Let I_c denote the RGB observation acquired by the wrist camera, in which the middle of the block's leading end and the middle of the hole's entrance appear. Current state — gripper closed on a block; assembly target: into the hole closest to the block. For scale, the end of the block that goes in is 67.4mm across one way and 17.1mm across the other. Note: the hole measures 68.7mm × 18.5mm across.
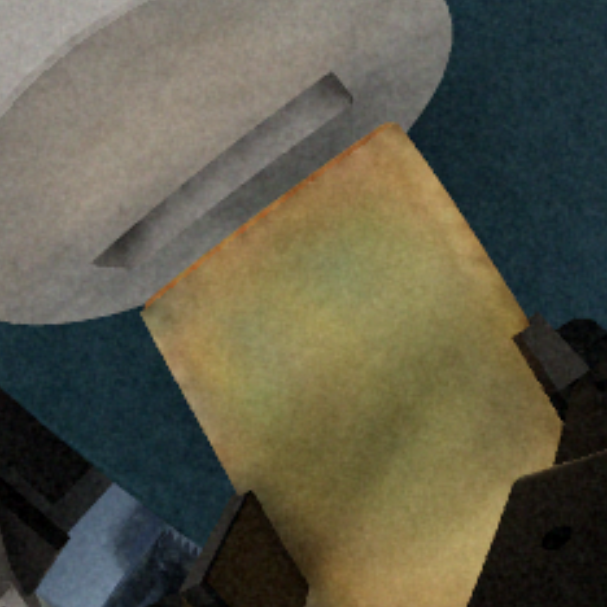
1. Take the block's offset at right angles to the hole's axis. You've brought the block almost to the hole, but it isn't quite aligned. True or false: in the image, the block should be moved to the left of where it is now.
True
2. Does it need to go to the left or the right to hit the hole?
left
